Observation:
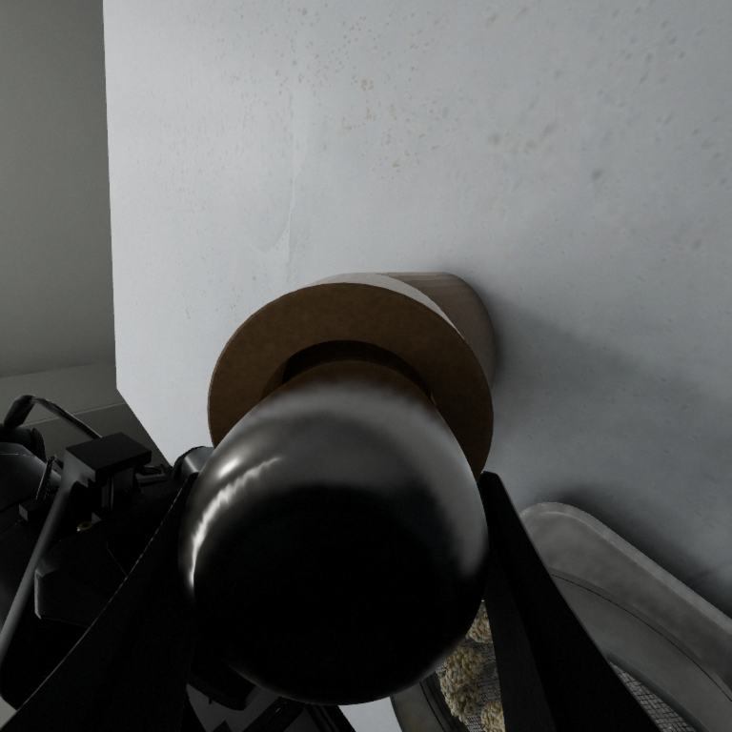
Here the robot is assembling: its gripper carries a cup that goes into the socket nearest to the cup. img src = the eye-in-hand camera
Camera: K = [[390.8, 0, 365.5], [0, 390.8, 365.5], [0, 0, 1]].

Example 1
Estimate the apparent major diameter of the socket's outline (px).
182 px
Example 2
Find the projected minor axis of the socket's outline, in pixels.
164 px
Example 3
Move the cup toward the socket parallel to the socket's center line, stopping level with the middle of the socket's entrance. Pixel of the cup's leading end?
[355, 430]
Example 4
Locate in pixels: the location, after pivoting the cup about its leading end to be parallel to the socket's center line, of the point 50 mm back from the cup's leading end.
[333, 541]
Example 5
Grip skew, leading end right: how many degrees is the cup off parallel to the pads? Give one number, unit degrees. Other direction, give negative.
1
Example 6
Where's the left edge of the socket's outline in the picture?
[258, 408]
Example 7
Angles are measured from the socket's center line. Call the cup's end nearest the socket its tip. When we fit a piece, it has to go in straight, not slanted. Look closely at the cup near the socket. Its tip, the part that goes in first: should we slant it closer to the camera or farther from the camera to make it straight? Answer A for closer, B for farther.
A
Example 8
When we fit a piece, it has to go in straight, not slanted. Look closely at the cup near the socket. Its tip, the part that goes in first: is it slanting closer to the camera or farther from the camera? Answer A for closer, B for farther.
B
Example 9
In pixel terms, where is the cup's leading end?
[352, 447]
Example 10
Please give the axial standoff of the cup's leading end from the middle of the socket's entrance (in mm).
14 mm
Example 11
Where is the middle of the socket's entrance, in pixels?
[347, 428]
